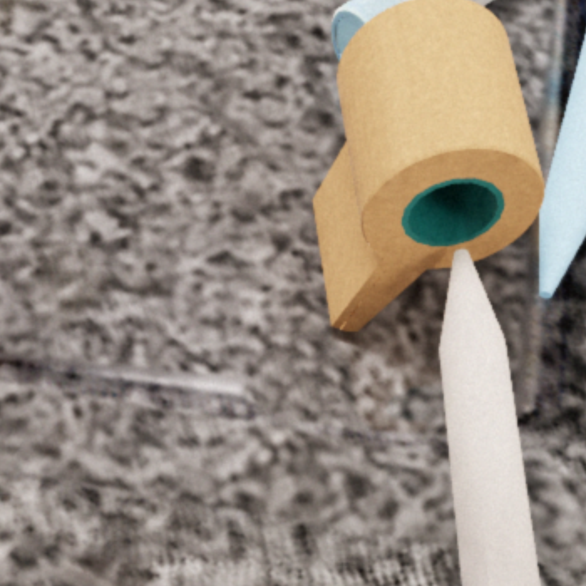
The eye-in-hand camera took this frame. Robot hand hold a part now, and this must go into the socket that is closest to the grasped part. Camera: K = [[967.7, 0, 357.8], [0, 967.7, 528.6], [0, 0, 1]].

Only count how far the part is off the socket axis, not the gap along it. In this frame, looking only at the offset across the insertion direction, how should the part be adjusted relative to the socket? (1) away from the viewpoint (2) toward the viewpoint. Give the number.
2
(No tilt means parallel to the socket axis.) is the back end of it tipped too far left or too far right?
left
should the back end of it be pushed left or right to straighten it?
right
